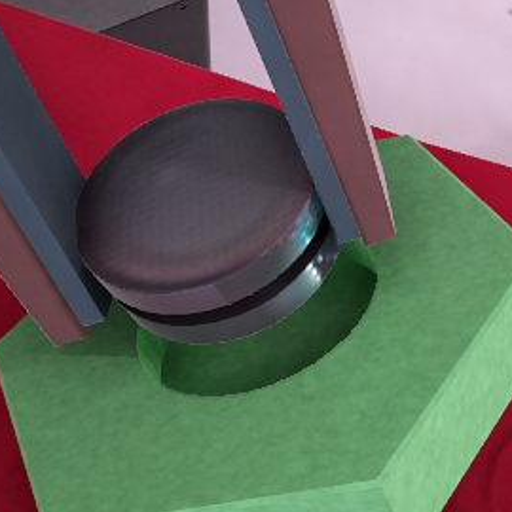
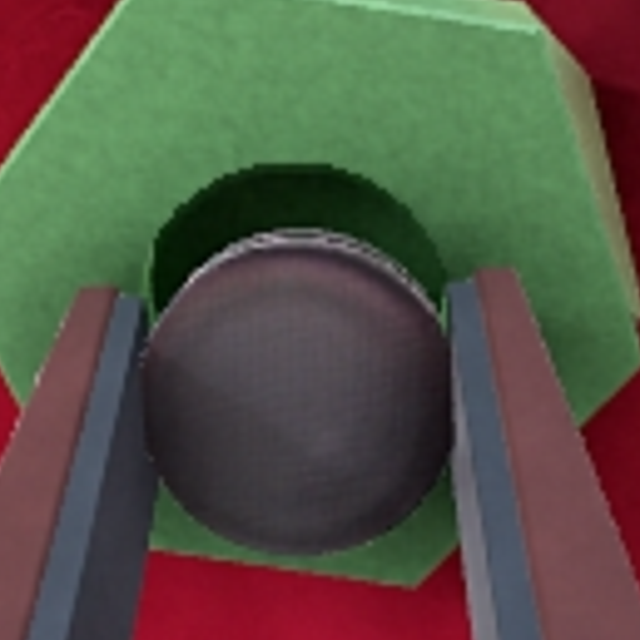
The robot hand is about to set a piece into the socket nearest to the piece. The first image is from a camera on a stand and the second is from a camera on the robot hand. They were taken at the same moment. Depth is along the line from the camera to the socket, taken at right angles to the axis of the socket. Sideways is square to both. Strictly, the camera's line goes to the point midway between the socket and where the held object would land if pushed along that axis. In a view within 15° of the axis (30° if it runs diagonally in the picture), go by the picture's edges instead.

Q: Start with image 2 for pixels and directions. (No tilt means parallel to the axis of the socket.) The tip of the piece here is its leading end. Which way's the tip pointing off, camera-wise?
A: Away from the camera.
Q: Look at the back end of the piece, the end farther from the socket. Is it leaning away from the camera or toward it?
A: Toward it
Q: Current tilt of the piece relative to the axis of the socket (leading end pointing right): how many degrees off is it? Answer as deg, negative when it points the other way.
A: 1
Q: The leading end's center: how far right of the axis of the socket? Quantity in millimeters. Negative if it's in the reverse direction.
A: 2
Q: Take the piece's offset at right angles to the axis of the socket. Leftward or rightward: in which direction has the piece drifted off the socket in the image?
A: Rightward
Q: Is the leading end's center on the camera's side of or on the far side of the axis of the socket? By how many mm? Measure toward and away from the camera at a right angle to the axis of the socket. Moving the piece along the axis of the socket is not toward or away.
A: 5 mm to the far side
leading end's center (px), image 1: [231, 245]
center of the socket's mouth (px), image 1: [257, 299]
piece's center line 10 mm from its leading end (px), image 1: [202, 201]
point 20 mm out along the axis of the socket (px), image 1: [199, 191]
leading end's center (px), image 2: [302, 376]
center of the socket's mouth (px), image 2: [294, 310]
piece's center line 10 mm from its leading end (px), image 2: [298, 398]
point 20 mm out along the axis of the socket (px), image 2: [285, 389]
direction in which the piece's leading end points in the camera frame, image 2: [0.04, -0.21, 0.98]
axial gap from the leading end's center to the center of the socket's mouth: 7 mm
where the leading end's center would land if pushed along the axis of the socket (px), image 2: [304, 350]
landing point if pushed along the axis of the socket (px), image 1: [249, 279]
